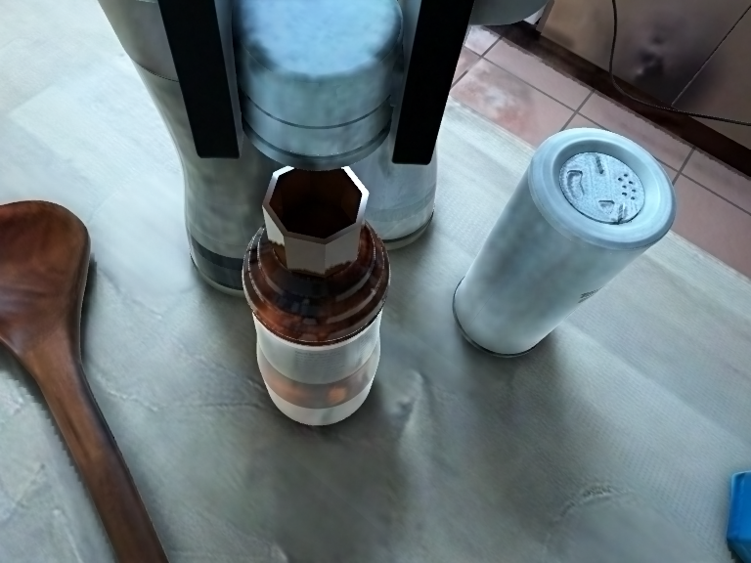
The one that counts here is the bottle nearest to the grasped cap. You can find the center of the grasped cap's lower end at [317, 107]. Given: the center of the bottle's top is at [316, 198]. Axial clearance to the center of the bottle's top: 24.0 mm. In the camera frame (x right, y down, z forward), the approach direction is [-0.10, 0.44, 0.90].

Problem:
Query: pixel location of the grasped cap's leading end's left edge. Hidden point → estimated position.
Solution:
[236, 104]
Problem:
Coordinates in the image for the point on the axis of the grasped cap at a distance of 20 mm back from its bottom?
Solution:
[318, 15]
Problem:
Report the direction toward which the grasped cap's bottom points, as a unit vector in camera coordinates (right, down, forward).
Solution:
[-0.11, 0.40, 0.91]
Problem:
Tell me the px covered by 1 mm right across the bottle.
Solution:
4.4
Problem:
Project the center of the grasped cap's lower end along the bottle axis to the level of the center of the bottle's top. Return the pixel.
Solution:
[317, 184]
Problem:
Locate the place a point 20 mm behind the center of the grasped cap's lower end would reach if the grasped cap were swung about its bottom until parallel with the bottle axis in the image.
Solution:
[316, 12]
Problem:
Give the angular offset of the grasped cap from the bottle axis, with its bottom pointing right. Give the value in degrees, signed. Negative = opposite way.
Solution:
-1
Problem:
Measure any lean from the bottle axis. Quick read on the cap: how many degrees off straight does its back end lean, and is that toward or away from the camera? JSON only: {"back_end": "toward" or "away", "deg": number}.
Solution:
{"back_end": "toward", "deg": 2}
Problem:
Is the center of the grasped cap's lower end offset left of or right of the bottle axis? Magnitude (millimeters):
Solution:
Right, 0.4 mm
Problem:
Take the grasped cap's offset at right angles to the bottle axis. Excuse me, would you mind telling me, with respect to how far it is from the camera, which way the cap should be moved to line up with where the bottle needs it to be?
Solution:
Nearer the camera
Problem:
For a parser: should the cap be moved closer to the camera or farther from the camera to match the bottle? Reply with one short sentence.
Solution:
It should be moved closer to the camera.
